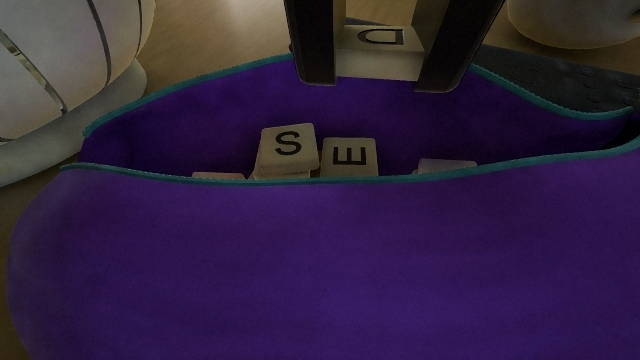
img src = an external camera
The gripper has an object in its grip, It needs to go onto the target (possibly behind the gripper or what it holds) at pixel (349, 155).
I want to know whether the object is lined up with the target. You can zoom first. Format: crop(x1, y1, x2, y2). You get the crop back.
crop(250, 0, 550, 300)
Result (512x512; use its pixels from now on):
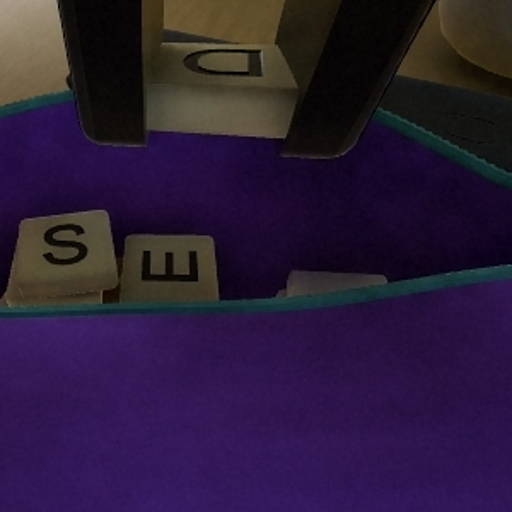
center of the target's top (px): [169, 266]
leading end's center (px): [215, 105]
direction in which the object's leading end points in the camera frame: [0.03, 0.70, 0.71]
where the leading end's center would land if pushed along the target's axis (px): [190, 280]
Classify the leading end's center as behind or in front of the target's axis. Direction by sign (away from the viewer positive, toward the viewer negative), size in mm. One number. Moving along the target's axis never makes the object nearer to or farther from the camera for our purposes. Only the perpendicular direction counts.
-3.3
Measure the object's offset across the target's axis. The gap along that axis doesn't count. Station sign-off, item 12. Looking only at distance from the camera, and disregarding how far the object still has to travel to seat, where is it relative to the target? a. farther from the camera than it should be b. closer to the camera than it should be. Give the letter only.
b
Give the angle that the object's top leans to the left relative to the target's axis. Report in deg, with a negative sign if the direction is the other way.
-0.1
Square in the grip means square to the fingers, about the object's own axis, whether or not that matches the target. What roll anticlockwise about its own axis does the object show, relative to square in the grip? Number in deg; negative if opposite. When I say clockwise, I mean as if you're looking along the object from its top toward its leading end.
-3.5
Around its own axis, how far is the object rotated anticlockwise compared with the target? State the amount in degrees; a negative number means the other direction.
-8.5
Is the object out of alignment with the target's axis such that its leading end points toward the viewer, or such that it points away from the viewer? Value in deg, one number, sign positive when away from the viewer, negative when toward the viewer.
-9.0
